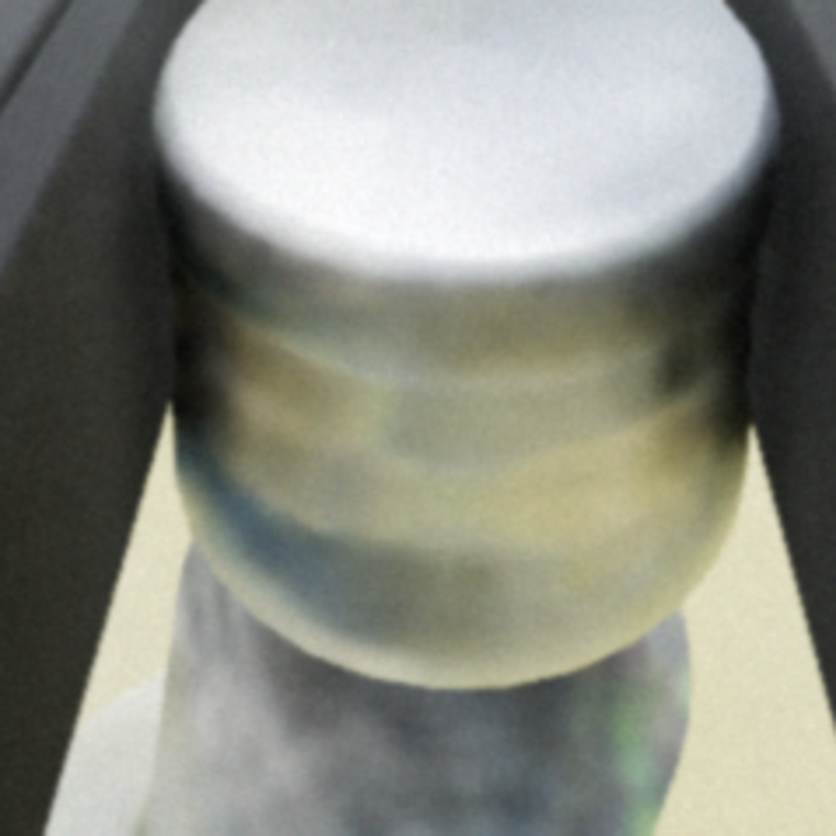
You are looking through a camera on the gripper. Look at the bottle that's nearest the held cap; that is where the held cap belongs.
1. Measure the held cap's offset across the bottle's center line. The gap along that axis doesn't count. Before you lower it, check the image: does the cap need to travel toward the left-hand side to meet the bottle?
No

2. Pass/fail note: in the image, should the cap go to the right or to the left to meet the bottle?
To the right

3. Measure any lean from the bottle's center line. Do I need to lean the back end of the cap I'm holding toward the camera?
Yes.

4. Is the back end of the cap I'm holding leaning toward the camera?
No.

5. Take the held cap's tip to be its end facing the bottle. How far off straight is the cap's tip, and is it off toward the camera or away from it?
3°, toward the camera

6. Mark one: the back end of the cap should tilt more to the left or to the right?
right

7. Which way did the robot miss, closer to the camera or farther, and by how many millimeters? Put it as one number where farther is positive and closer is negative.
+3.0 mm
